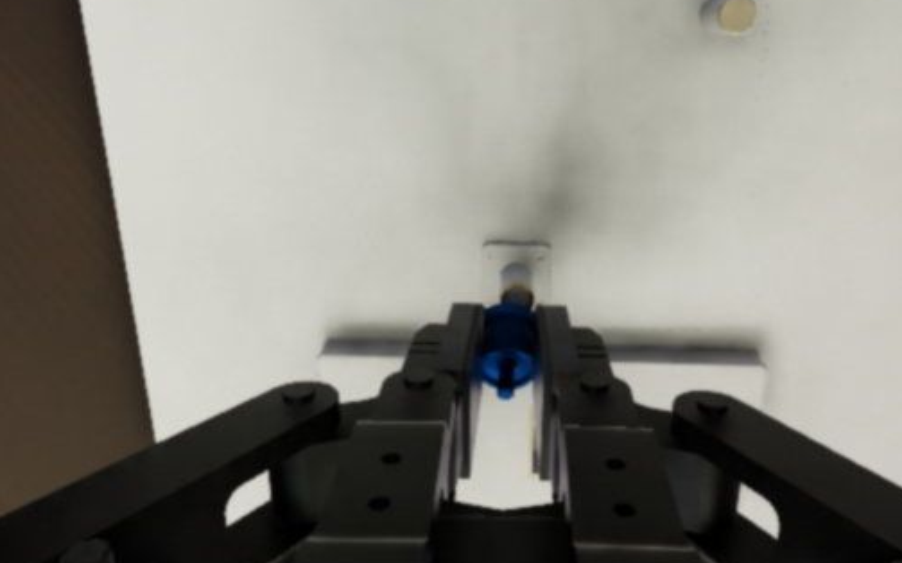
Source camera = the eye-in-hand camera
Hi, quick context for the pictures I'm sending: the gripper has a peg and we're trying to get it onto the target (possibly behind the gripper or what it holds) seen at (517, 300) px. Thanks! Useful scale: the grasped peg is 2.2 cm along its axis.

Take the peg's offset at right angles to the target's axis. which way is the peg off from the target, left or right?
left
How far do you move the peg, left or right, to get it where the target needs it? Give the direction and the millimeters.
2 mm right
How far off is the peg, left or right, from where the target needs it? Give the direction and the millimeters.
2 mm left
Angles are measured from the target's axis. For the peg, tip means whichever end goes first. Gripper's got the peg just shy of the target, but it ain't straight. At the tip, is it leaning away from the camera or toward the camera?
Toward
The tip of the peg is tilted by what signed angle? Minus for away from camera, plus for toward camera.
+20°
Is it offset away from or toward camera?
Away
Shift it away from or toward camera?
Toward
